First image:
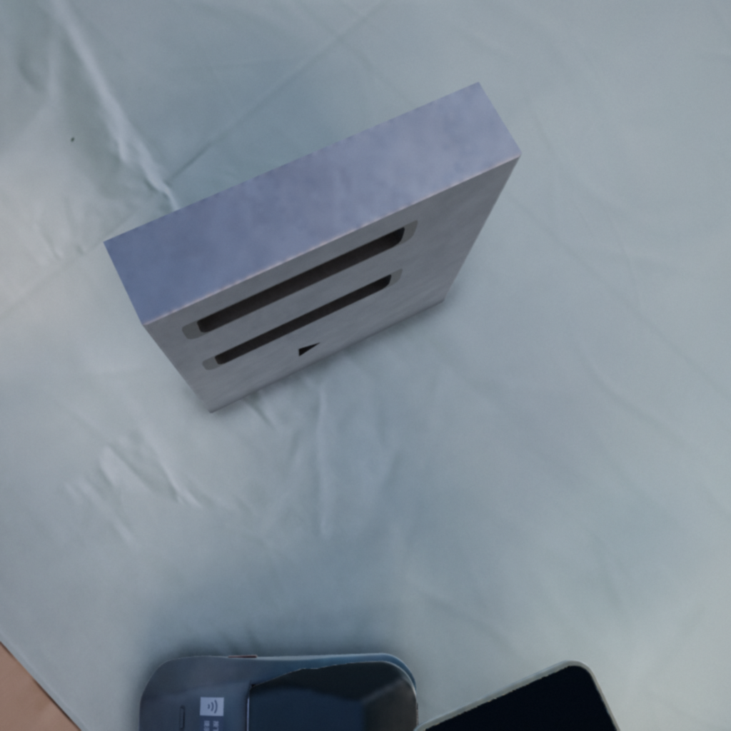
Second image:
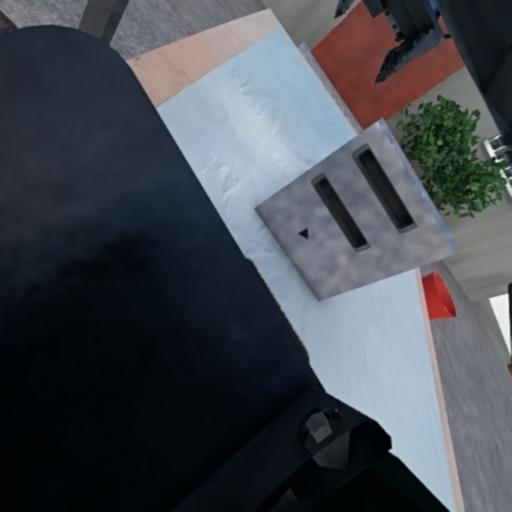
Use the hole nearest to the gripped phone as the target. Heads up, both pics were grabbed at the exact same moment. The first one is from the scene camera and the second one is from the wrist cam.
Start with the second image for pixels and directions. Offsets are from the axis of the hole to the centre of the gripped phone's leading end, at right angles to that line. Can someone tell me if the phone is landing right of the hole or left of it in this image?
It's landing left of it.
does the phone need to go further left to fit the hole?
no
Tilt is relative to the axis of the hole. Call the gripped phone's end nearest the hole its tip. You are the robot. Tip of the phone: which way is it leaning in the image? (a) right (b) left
b
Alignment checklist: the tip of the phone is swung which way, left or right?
left
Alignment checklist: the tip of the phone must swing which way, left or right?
right
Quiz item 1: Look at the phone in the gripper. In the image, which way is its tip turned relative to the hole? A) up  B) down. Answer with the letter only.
B
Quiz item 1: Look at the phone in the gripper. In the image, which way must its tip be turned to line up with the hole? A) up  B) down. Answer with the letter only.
A
